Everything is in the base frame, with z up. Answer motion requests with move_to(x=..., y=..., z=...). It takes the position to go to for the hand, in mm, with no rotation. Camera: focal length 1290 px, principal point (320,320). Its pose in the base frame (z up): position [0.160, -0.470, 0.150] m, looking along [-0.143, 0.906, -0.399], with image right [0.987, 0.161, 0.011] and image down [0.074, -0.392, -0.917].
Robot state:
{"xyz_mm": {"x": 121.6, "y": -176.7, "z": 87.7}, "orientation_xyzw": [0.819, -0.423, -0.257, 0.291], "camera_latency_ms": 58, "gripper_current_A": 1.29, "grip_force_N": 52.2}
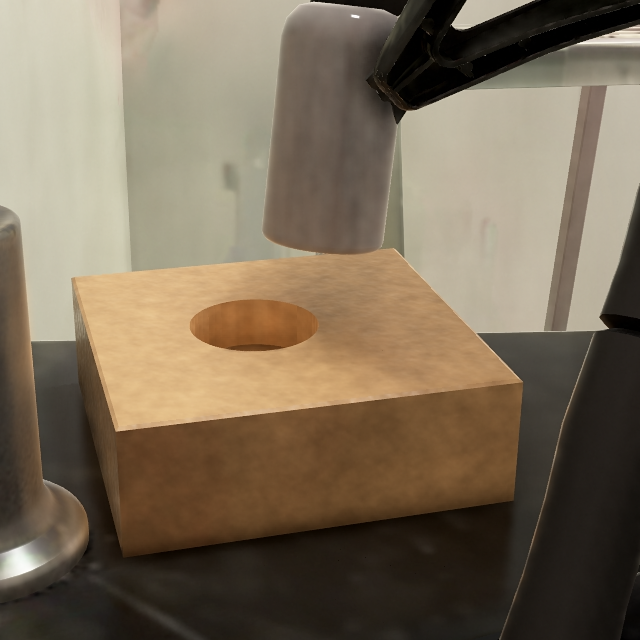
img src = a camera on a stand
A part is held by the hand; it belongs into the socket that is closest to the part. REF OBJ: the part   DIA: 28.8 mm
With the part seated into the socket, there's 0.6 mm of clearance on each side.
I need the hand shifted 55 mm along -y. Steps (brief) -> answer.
Now at {"x": 121.6, "y": -176.7, "z": 87.7}
Move by {"x": 0.0, "y": -55.0, "z": 0.0}
x: 121.6 + 0.0 = 121.6
y: -176.7 - 55.0 = -231.7
z: 87.7 + 0.0 = 87.7
Answer: move_to(x=121.6, y=-231.7, z=87.7)
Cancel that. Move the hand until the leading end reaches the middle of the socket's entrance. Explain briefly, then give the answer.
Now at {"x": 121.6, "y": -176.7, "z": 87.7}
Move by {"x": -13.4, "y": -14.3, "z": -15.9}
x: 121.6 - 13.4 = 108.2
y: -176.7 - 14.3 = -191.0
z: 87.7 - 15.9 = 71.8
Answer: move_to(x=108.2, y=-191.0, z=71.8)
